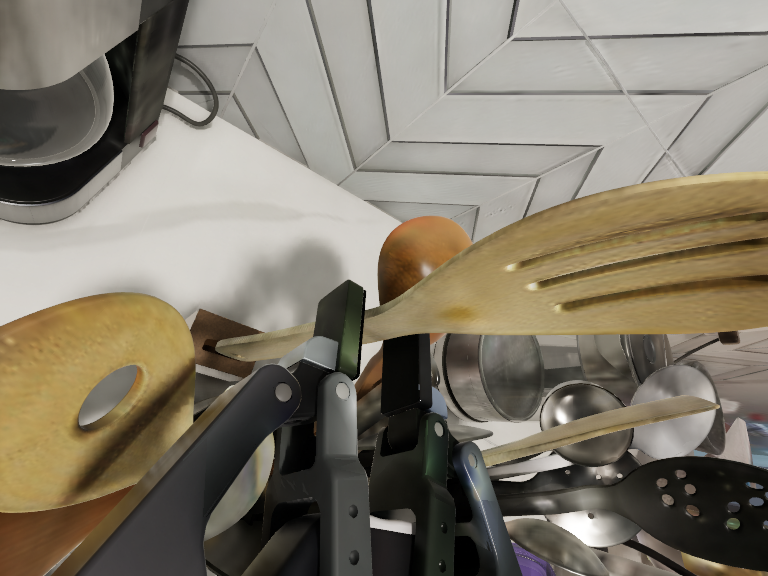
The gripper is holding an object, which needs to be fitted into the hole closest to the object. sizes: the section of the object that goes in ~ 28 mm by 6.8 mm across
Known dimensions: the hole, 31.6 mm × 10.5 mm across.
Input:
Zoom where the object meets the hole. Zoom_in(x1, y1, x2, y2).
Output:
zoom_in(140, 280, 270, 410)
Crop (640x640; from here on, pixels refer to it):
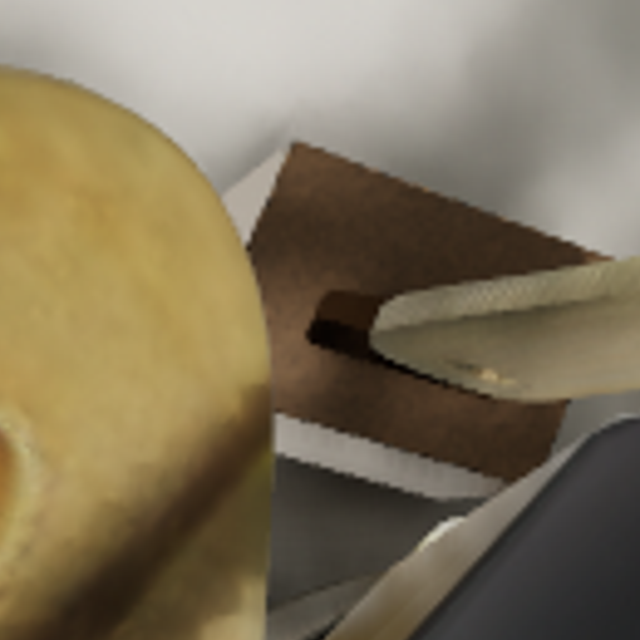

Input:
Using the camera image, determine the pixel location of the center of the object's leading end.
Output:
(434, 357)

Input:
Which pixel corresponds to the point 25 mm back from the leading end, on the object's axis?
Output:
(496, 343)

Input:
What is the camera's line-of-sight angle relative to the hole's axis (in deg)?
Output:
15

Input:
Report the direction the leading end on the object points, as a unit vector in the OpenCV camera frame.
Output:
[-0.66, 0.20, 0.73]

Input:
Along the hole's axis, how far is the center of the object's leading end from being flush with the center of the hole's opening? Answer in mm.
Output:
Can't tell exactly from this far: about 14 to 47 mm. A closer look would help.

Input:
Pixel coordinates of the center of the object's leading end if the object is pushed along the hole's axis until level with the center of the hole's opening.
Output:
(396, 368)

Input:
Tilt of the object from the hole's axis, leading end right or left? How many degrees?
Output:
4° left

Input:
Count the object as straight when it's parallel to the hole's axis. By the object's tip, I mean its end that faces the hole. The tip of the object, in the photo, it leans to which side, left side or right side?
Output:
left

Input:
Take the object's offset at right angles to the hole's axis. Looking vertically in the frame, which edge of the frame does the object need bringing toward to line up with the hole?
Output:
The top edge

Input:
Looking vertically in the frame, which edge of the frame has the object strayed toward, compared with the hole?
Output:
The bottom edge
